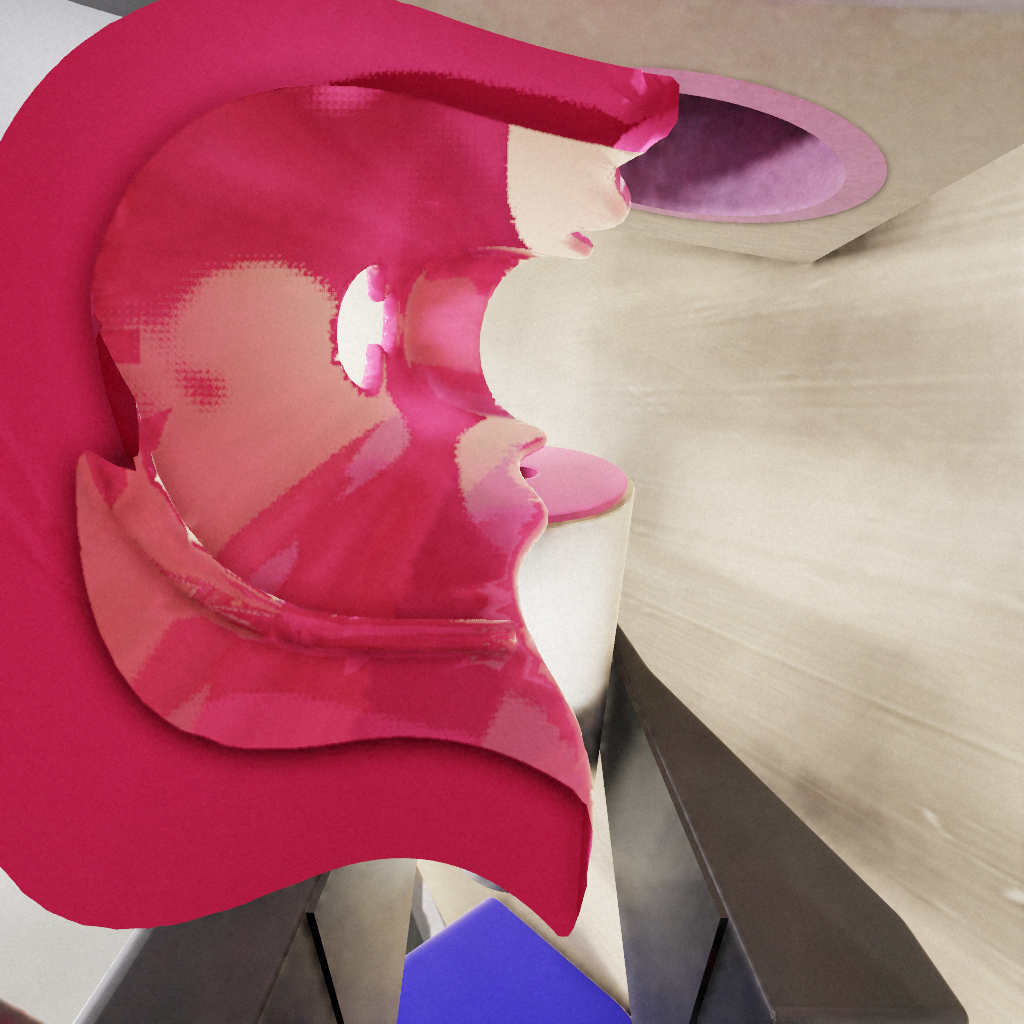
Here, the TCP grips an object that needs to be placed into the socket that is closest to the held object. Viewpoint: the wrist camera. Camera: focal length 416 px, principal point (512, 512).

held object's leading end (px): (518, 471)
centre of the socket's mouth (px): (669, 169)
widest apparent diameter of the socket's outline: 328 px
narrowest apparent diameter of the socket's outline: 117 px
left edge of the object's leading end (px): (411, 465)
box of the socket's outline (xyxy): [520, 90, 845, 215]
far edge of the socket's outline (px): (649, 206)
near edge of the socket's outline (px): (707, 97)
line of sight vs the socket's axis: 75.0°
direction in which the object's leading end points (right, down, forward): [0.01, -0.91, -0.41]
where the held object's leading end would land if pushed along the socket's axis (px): (594, 136)
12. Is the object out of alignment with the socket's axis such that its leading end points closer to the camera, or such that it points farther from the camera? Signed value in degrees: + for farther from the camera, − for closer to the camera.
0.8
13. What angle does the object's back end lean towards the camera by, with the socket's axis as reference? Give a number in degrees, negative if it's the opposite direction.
0.8
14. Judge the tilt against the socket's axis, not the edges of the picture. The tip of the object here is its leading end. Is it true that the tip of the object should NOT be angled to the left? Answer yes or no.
yes
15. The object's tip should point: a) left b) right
b
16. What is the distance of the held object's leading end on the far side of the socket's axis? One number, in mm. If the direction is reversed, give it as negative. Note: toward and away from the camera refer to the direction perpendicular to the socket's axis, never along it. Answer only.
-7
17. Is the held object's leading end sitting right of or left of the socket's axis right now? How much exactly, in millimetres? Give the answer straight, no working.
12 mm left
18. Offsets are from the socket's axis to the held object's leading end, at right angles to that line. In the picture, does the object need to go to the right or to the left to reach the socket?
It needs to go to the right.
